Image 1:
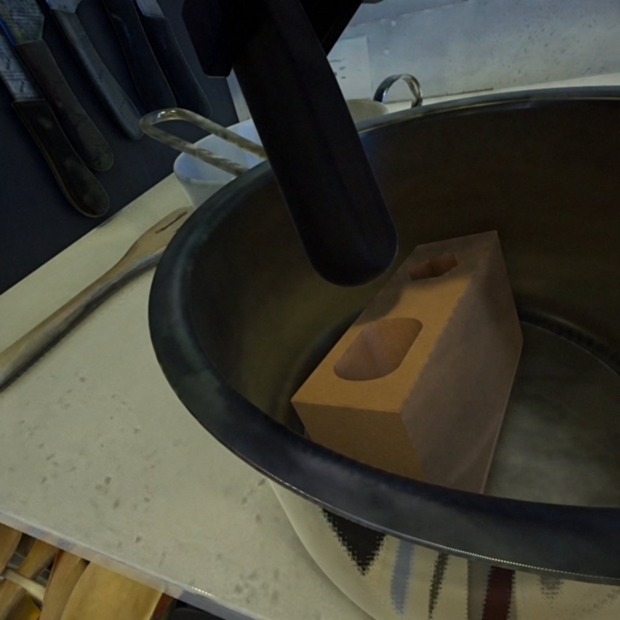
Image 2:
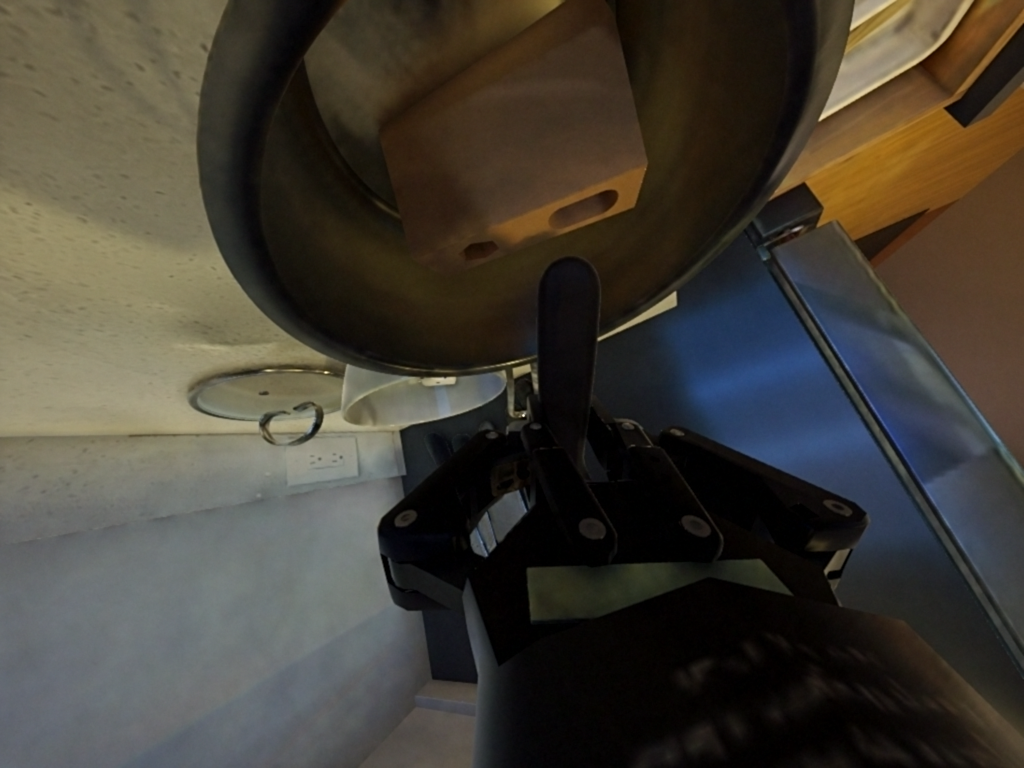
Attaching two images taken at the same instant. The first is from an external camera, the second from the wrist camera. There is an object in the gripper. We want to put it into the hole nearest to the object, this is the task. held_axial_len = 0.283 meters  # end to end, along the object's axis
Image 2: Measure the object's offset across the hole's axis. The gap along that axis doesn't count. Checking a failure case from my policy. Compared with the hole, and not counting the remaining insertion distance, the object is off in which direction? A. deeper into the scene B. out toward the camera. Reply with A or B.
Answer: A
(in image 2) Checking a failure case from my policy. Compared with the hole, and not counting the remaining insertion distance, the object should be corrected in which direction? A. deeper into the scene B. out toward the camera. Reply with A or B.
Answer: B
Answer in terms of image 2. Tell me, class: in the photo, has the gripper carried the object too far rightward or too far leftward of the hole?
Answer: It has carried it too far leftward.
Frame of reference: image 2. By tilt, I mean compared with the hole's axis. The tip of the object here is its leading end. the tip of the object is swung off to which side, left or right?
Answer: right
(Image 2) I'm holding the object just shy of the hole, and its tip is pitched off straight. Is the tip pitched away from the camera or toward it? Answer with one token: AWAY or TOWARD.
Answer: TOWARD
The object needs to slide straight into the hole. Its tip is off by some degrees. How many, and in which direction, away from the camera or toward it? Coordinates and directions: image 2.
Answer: 13 degrees, toward the camera.
